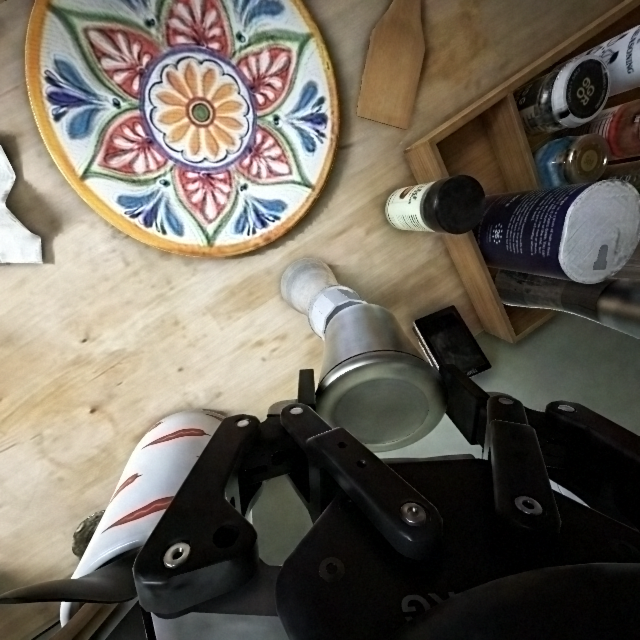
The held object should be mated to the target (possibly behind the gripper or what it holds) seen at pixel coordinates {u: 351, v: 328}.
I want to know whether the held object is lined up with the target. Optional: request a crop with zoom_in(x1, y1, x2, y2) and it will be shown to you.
zoom_in(250, 270, 430, 450)
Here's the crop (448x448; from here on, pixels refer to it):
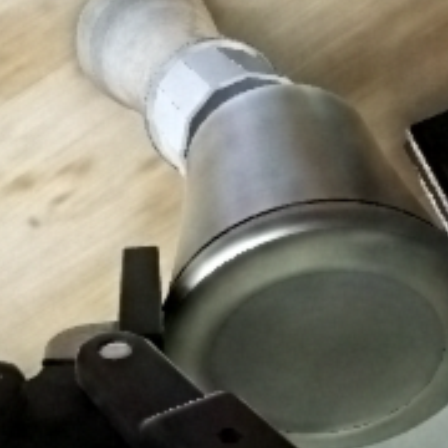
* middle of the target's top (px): (252, 145)
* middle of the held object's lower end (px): (279, 164)
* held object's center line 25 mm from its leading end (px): (294, 228)
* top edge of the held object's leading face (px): (287, 82)
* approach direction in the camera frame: [-0.22, -0.27, 0.94]
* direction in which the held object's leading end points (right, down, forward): [-0.03, -0.54, 0.84]
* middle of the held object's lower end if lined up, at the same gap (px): (282, 173)
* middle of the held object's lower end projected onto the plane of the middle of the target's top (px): (250, 136)

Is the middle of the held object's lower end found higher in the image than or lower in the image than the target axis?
higher

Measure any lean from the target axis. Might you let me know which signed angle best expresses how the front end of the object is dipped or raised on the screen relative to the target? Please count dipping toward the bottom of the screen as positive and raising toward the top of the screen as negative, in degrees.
-16°
